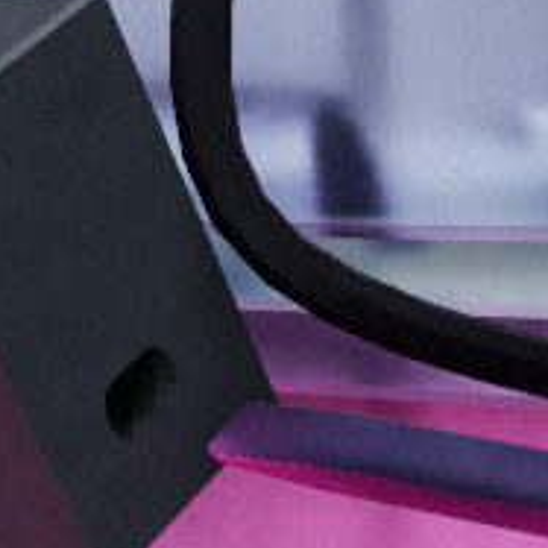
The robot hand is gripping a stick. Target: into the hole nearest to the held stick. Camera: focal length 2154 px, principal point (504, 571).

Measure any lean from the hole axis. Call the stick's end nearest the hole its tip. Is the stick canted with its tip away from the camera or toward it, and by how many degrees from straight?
Tip toward the camera, 10°
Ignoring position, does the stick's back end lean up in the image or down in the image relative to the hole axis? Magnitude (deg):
down, 6 deg
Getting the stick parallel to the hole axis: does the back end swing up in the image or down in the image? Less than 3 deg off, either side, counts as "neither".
up
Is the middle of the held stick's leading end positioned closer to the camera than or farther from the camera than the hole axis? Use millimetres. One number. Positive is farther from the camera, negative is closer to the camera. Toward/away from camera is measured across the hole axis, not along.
8.1
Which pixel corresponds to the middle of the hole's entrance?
(141, 394)
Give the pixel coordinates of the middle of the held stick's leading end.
(225, 429)
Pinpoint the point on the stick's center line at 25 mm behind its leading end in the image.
(497, 483)
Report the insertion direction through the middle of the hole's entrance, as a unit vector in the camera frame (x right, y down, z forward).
[-0.83, -0.09, 0.55]
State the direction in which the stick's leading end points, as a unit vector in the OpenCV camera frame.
[-0.90, -0.19, 0.39]
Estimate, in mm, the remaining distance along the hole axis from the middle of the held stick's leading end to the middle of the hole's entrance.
2.0 mm
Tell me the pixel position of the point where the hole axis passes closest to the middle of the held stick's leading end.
(160, 395)
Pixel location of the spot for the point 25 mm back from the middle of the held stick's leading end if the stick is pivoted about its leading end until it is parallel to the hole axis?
(473, 447)
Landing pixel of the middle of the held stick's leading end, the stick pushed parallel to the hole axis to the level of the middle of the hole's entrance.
(207, 427)
